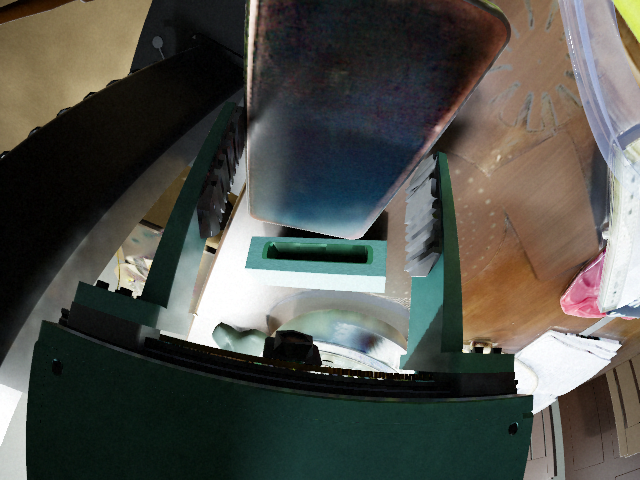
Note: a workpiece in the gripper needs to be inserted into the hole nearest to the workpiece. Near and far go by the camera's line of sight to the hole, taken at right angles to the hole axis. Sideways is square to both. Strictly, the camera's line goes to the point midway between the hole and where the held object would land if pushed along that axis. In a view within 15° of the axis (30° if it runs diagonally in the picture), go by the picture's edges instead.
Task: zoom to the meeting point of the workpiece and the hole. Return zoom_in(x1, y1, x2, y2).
zoom_in(10, 0, 390, 380)
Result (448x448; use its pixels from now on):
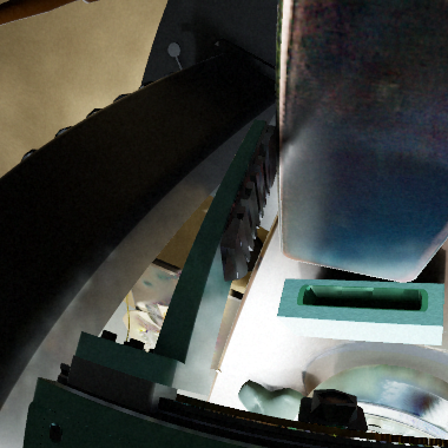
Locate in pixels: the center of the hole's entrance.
[360, 297]
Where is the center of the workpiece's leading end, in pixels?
[347, 265]
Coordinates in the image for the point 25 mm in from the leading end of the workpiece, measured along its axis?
[354, 244]
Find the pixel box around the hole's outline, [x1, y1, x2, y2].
[301, 285, 422, 310]
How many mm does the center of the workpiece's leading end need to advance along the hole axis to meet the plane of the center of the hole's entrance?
43.3 mm
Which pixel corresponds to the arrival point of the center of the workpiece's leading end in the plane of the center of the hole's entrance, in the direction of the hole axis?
[361, 298]
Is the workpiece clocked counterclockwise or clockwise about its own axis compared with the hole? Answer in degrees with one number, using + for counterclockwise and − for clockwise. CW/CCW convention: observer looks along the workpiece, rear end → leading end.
-1
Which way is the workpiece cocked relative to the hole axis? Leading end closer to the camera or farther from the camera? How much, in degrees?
12° farther
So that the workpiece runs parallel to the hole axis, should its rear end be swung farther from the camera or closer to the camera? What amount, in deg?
12° farther
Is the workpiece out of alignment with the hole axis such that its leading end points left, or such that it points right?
Left
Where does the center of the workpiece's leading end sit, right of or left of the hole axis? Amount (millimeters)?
0.3 mm right
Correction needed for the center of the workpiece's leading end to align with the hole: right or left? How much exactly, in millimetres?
0.3 mm left
